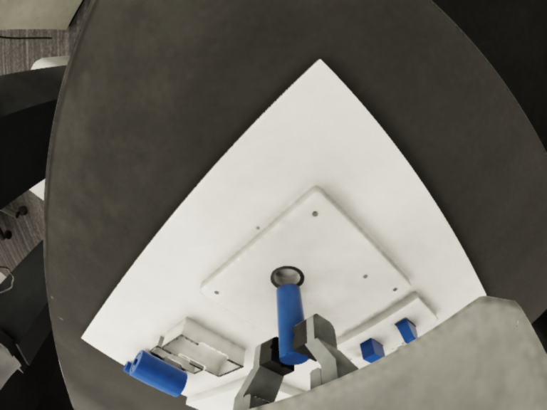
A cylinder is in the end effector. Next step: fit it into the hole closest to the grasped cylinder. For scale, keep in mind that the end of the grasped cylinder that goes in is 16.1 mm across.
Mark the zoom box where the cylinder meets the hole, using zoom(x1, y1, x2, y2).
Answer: zoom(240, 240, 380, 380)
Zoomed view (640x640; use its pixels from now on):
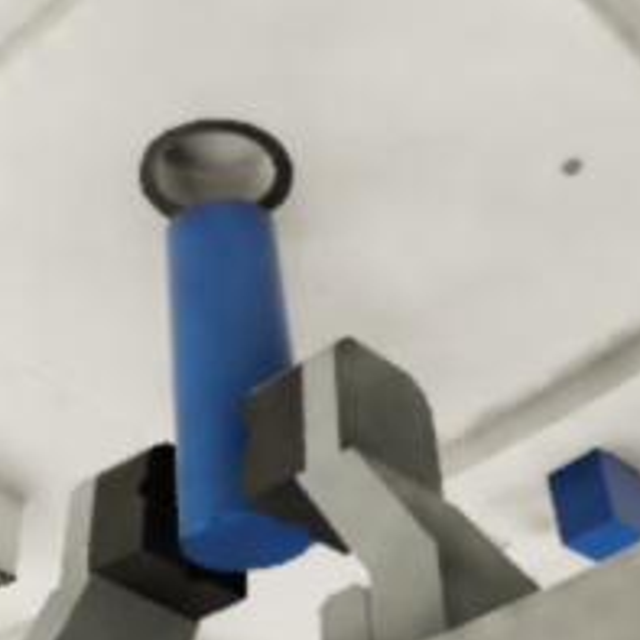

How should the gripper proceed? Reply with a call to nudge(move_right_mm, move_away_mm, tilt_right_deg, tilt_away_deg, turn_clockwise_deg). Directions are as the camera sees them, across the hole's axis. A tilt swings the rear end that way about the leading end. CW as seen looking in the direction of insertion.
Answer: nudge(-0.6, -5.7, -4, -3, 0)

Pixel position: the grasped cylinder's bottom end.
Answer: (220, 232)

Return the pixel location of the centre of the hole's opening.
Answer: (215, 176)

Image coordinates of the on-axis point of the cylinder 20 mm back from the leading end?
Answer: (232, 346)

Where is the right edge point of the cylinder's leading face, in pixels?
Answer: (276, 228)

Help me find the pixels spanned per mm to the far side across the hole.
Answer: 5.0

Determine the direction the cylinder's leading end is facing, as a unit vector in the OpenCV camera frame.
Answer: [-0.04, -0.52, 0.85]

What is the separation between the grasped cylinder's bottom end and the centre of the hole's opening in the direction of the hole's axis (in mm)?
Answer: 6

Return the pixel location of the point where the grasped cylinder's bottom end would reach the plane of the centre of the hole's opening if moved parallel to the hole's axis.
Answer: (219, 204)

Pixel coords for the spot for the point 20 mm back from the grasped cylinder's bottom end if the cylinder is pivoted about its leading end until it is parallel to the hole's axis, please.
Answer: (222, 341)
